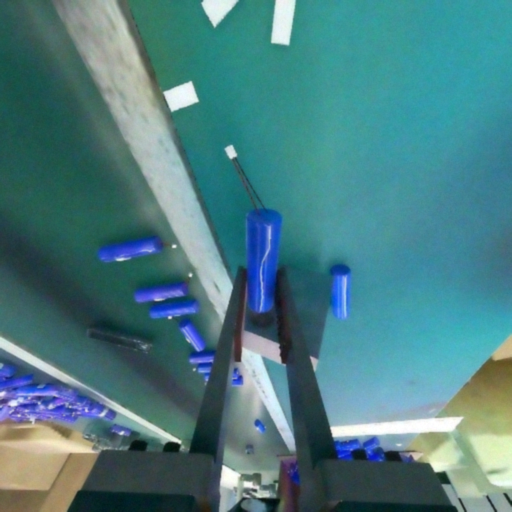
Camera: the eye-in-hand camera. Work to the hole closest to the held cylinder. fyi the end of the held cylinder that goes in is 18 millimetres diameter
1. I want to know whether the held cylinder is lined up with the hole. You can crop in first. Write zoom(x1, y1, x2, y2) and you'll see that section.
zoom(190, 230, 330, 370)
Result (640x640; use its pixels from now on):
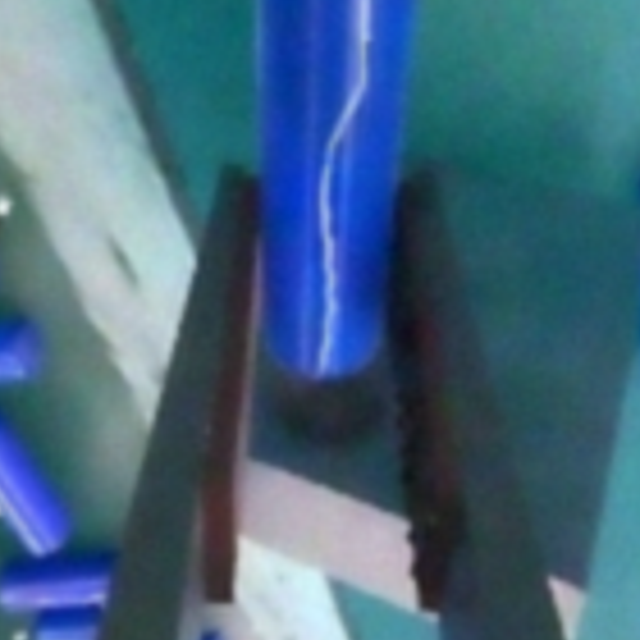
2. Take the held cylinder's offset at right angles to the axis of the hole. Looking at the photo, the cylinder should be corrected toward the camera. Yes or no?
Yes
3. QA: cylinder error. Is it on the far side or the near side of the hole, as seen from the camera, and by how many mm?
Far side, 3.0 mm
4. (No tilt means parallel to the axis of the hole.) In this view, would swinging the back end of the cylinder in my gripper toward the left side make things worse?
No
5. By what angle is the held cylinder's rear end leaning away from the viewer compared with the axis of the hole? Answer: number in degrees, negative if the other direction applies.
-1
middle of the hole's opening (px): [328, 391]
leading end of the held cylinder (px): [321, 333]
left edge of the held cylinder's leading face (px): [262, 334]
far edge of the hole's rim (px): [325, 341]
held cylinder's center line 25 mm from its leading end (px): [326, 214]
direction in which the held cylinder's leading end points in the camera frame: [-0.01, 0.80, 0.60]
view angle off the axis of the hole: 37°
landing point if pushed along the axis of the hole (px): [323, 376]
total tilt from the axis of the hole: 3°
